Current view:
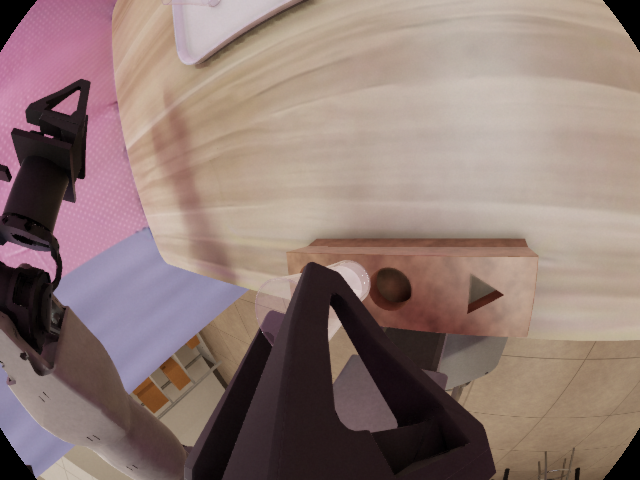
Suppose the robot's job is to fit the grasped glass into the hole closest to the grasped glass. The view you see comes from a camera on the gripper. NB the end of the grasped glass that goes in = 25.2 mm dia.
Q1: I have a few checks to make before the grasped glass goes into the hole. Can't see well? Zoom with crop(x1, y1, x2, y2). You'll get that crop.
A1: crop(290, 180, 450, 340)
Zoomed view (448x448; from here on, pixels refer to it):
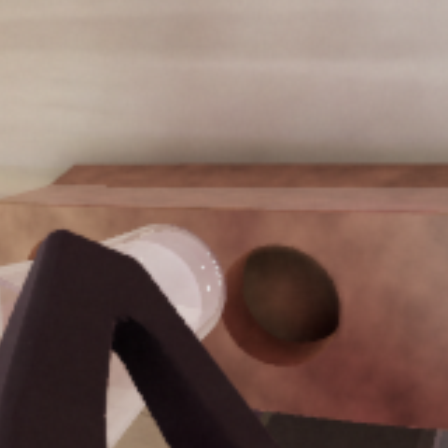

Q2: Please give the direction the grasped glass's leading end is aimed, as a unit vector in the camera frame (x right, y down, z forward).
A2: [0.52, -0.14, 0.84]

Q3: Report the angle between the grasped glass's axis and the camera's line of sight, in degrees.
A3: 30.1°

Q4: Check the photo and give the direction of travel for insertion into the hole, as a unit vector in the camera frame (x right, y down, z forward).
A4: [0.54, -0.14, 0.83]

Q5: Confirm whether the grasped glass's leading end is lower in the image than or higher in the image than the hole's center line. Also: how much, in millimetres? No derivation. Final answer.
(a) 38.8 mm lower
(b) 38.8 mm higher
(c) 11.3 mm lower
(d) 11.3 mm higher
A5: d

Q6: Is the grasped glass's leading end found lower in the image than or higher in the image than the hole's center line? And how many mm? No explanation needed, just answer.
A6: Higher, 11.3 mm

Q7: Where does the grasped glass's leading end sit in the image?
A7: [170, 283]

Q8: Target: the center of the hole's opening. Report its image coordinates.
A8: [278, 307]

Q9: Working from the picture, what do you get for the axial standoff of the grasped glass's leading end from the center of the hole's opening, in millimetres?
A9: 26.7 mm

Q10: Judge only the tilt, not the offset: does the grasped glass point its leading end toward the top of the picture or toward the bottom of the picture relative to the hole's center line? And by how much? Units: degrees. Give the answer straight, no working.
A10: 0.0°

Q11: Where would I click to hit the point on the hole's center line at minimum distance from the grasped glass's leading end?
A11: [234, 350]

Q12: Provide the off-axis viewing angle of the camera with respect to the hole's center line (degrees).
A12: 25.8°

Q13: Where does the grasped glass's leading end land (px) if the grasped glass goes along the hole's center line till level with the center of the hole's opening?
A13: [222, 249]
